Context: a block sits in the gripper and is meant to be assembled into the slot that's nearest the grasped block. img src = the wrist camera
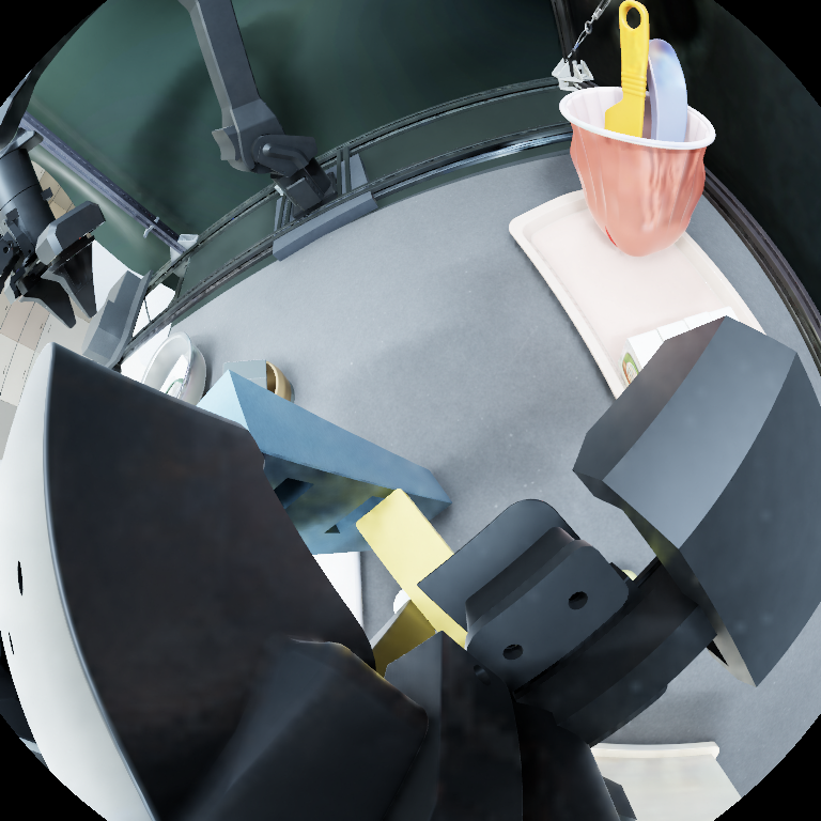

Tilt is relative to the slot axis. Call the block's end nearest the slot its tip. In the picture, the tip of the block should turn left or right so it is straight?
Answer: right
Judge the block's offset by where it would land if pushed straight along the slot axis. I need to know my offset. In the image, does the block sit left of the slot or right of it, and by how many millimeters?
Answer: Right of it, 11 mm
